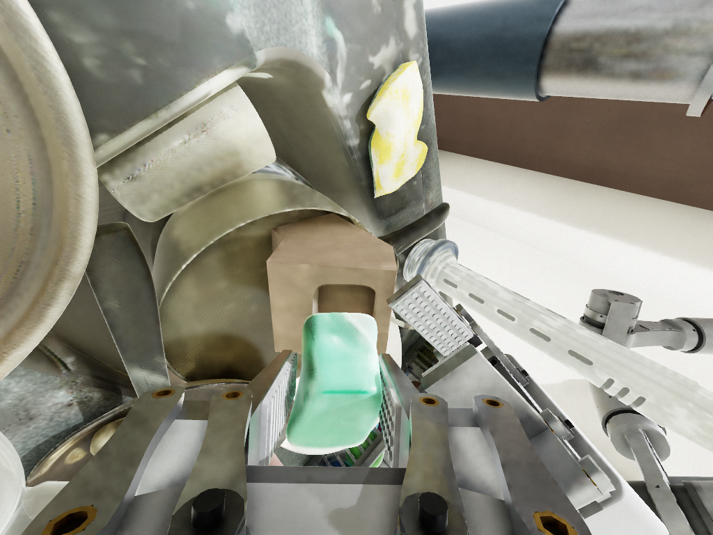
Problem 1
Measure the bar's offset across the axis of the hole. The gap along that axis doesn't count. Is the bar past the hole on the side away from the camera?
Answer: No
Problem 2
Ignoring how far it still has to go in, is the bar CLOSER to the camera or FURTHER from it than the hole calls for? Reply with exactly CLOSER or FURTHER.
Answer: CLOSER
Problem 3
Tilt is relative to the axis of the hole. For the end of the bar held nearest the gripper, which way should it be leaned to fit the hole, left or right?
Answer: left
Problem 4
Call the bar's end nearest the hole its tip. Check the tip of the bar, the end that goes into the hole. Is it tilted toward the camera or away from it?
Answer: Toward the camera
